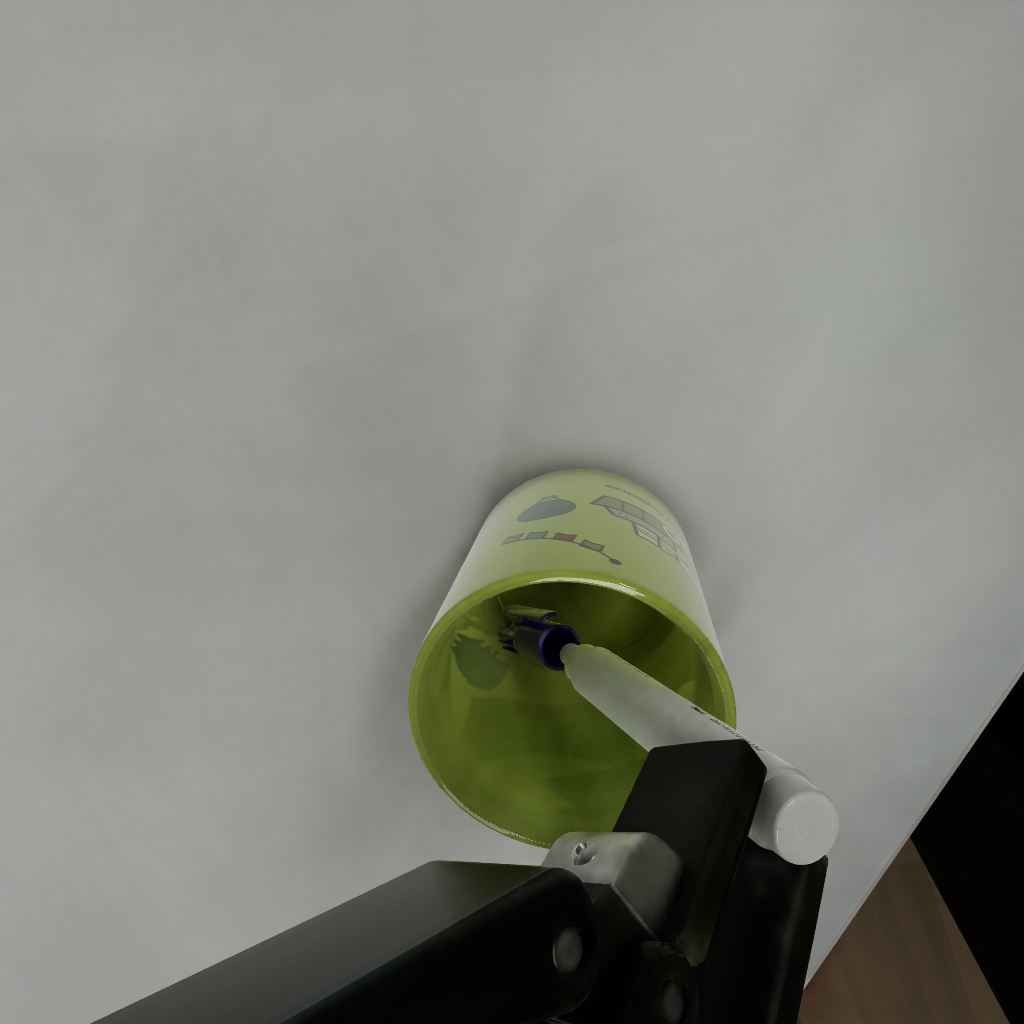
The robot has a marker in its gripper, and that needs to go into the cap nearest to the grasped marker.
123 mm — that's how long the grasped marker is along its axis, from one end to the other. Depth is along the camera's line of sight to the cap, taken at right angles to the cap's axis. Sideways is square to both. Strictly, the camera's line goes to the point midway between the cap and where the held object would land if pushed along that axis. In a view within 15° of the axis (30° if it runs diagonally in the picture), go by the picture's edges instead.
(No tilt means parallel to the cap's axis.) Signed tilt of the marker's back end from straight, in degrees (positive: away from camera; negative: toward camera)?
-5°
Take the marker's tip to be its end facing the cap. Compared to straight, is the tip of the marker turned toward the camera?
No
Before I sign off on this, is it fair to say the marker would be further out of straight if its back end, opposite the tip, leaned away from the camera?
No
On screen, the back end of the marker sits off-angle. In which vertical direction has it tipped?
Down
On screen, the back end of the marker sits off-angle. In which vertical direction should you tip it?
Up
